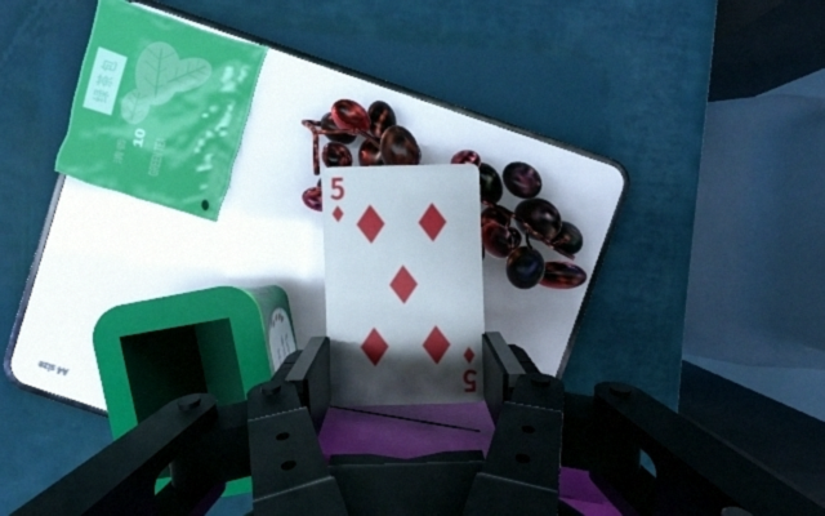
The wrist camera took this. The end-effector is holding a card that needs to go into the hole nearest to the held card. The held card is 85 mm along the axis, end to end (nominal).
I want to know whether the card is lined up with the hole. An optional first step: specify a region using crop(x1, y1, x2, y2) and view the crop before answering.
crop(130, 0, 630, 500)
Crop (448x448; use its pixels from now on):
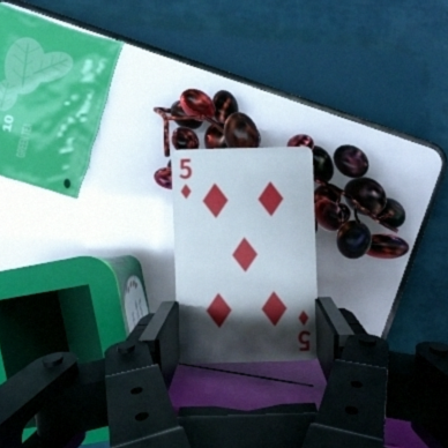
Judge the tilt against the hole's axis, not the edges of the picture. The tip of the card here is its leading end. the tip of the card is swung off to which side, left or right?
right
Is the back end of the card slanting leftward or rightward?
It slants leftward.
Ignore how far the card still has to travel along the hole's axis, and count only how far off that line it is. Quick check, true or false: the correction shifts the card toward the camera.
False
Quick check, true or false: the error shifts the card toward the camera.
True
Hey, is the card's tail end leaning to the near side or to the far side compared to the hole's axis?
Far side
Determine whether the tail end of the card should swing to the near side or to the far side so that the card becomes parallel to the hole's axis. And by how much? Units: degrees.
Near side, 2 deg
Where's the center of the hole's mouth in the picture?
[246, 374]
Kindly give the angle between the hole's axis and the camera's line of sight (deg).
66 deg
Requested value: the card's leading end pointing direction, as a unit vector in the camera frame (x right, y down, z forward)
[0.03, 1.00, 0.00]
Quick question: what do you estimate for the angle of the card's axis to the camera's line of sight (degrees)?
70 deg
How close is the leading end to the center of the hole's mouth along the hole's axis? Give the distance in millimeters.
8 mm
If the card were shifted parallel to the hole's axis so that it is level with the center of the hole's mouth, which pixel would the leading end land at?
[245, 382]
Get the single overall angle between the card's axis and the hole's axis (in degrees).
12 deg
